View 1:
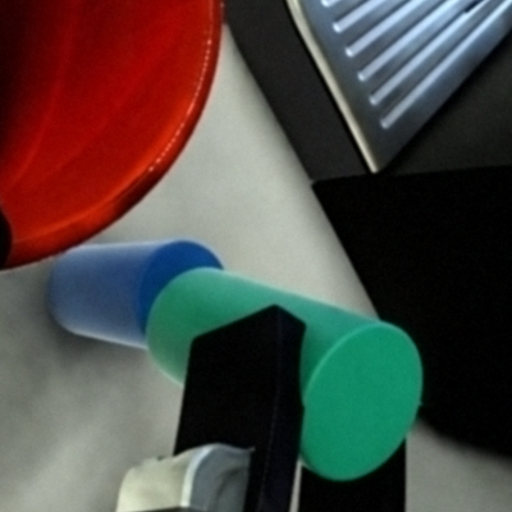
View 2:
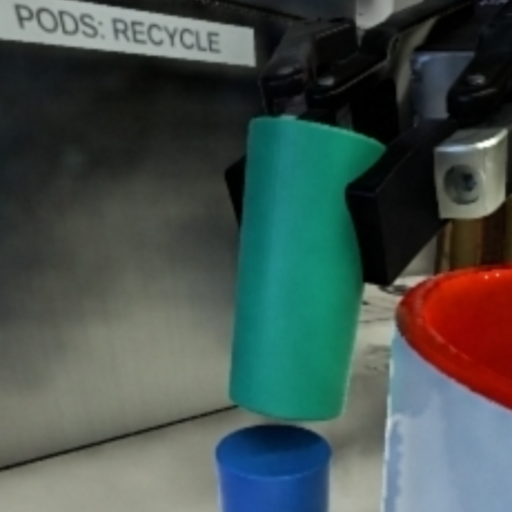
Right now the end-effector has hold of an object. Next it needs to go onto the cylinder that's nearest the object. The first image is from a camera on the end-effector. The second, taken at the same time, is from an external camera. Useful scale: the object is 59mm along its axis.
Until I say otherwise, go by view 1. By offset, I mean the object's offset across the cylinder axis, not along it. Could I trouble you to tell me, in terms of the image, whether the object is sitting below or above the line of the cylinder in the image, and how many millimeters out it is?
Below, 7 mm
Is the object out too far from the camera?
No
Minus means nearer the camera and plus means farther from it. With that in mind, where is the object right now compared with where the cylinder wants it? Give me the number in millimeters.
-1 mm
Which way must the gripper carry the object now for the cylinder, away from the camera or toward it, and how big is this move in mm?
Away from the camera, 1 mm.
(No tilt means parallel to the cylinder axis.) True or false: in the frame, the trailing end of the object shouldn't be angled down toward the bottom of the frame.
True
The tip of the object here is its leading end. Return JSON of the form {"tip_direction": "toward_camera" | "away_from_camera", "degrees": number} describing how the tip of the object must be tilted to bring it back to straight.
{"tip_direction": "toward_camera", "degrees": 5}
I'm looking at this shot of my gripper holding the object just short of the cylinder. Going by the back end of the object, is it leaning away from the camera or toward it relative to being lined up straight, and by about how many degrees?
Toward the camera, 5°
